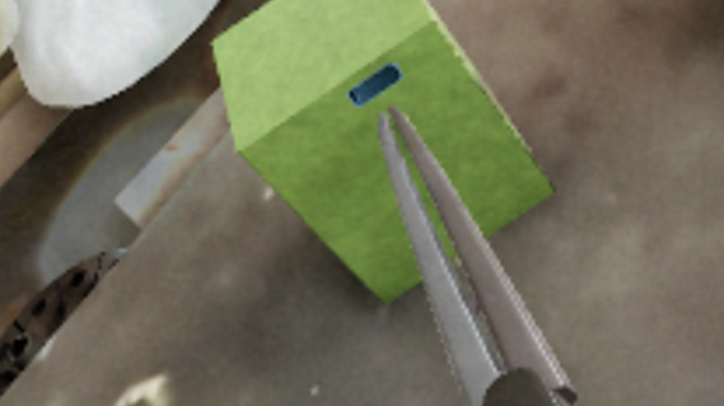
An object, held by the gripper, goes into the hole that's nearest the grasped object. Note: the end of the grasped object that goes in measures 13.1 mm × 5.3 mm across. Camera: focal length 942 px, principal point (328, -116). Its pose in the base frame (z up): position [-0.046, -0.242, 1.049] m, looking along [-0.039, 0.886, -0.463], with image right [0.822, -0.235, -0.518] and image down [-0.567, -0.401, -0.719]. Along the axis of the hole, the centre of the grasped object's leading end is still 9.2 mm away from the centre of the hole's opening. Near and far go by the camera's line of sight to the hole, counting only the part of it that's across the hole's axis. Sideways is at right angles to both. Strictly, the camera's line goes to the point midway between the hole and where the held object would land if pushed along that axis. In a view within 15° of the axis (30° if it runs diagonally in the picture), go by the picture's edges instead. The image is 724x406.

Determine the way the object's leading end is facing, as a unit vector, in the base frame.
[0.02, 1.00, 0.08]
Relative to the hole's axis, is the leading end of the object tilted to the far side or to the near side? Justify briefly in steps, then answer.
Leading end at (386, 112)
50 mm back along its center line: (462, 274)
If it were straight, that would be at (457, 263)
The difference has a component of 13.0 px to the far side
At about 3.34 px/mm, that's 13.0 / 3.34 = 3.9 mm
Its tail end leans asin(3.9 / 50) = 4° that way, so its leading end points to the near side
Final answer: near side
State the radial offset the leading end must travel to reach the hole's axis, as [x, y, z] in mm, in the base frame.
[0.7, 0.0, 2.0]
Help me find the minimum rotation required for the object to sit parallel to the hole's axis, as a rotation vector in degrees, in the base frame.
[-4, 0, 1]
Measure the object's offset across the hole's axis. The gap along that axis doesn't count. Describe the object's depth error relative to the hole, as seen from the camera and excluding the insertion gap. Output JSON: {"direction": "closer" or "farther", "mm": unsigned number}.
{"direction": "farther", "mm": 2.1}
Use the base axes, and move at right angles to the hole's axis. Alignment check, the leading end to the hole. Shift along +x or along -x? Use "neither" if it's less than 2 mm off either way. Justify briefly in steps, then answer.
Move right ≈ 0.3 mm, along [0.98, 0.00, -0.18]
Move to the far side ≈ -2.1 mm, along [-0.18, 0.00, -0.98]
x: 0.3 × 0.98 + -2.1 × -0.18 = 0.7 mm
Final answer: neither
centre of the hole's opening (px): (375, 85)
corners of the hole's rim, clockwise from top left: (346, 92), (391, 62), (403, 77), (358, 107)
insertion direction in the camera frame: [-0.23, -0.40, 0.89]
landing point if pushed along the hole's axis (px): (376, 91)
